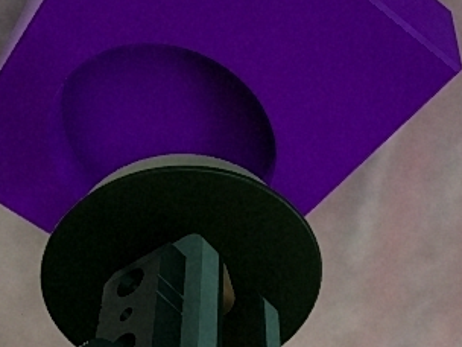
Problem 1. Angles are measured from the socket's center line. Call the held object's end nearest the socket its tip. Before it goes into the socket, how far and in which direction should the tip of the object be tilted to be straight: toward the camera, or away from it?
3° toward the camera

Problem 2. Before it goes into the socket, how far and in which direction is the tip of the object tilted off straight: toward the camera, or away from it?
3° away from the camera

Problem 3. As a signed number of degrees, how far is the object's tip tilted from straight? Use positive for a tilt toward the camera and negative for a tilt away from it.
-3°

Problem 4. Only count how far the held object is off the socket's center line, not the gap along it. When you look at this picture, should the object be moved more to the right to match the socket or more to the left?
left

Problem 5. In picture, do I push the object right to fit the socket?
No

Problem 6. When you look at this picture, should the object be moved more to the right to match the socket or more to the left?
left

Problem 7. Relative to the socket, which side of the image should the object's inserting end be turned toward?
Right

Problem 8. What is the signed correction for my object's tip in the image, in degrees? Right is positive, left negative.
11°

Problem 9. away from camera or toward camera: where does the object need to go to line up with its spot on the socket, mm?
away from camera, 3.3 mm

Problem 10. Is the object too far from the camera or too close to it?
Too close to the camera, by 3.3 mm.

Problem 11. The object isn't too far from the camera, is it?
No, it isn't.
